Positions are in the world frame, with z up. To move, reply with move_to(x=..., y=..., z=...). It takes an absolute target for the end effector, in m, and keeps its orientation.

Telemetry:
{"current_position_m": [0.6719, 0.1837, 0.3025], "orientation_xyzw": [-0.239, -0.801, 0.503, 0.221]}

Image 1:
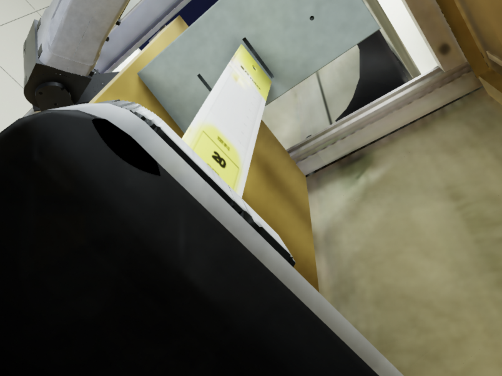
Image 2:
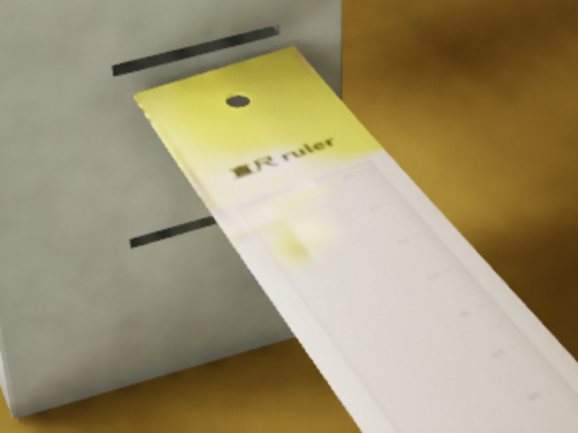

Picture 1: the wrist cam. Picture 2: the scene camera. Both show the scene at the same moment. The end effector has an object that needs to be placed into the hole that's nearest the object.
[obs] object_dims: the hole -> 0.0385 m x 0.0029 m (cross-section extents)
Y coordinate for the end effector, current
0.1837
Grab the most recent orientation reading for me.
[-0.239, -0.801, 0.503, 0.221]
